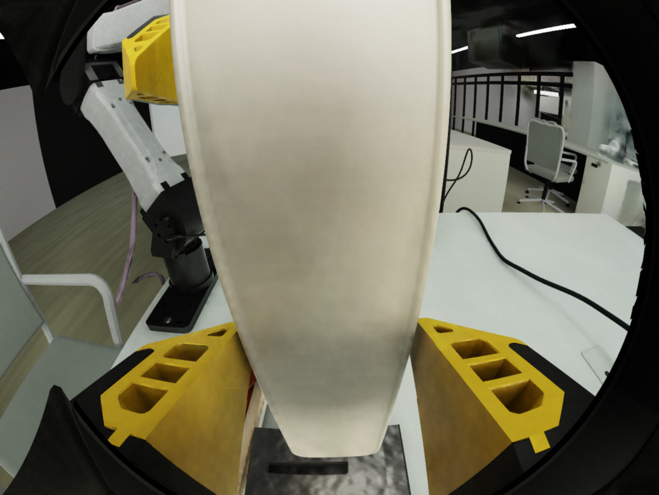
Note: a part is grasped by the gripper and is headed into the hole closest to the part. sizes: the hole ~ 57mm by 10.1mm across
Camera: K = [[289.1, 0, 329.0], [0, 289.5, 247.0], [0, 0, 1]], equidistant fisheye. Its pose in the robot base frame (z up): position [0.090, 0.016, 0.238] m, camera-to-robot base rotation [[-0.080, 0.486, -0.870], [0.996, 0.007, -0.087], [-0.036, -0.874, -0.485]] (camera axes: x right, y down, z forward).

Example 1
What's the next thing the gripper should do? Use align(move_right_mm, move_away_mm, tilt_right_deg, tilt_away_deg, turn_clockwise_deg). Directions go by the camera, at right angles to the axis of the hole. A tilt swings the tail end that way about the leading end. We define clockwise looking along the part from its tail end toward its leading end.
align(-21.1, -2.2, 1, 3, 0)

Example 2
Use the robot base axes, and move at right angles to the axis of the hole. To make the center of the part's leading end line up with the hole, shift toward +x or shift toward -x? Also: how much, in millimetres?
+x, 7.8 mm

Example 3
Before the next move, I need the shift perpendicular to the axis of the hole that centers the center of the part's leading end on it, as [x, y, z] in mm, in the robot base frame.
[7.8, -19.7, 0.0]

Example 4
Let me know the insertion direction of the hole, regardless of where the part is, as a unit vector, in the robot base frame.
[0.00, 0.00, -1.00]
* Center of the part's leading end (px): (335, 452)
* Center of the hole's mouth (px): (306, 468)
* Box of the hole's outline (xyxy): [264, 459, 348, 474]
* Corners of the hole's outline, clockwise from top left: (265, 459), (348, 461), (348, 474), (264, 472)
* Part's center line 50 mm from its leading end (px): (333, 425)
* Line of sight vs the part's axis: 17°
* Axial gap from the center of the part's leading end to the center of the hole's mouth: 16.6 mm
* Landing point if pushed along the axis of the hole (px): (336, 460)
